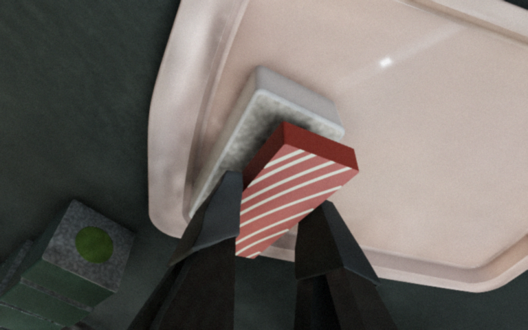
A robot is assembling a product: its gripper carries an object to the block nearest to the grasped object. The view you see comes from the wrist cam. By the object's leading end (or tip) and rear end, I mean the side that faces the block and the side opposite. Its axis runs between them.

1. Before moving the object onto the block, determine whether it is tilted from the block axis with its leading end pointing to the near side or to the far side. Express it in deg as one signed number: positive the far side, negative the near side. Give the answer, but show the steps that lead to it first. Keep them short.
If it were straight, the object would be seen about 43° from end-on
It's seen about 57° from end-on
Its rear end leans 57 - 43 = 14° to the far side, so its leading end points to the near side
Answer: -14
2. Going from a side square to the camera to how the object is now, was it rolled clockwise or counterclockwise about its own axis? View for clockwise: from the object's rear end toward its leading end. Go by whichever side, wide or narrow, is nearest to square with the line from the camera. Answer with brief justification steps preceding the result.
Across its leading end, its midline runs from [231, 184] to [296, 202]
Square to the camera, that would run from [228, 194] to [301, 192]
So it's rolled about 29° clockwise
Answer: Clockwise
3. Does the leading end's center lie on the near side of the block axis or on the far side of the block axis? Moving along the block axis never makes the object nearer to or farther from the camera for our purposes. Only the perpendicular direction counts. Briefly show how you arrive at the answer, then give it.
Leading end at [265, 193], block at [259, 179]
Gap along the axis ≈ 11.5 mm
Pushed straight on, it lands at [264, 173]
Its miss has a component of 5.7 px to the near side
Scale that way ≈ 1.9 px/mm
Offset = 5.7 / 1.9 = 3.0 mm
Answer: Near side
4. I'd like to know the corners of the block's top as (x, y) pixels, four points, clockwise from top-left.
[258, 91], [347, 132], [259, 242], [185, 218]
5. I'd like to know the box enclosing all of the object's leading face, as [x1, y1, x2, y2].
[197, 120, 356, 240]
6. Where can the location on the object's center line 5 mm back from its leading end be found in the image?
[265, 204]
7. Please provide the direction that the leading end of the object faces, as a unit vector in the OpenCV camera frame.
[-0.02, -0.79, 0.61]
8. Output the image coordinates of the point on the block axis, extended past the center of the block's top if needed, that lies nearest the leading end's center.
[259, 199]
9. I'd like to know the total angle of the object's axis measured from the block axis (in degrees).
13°
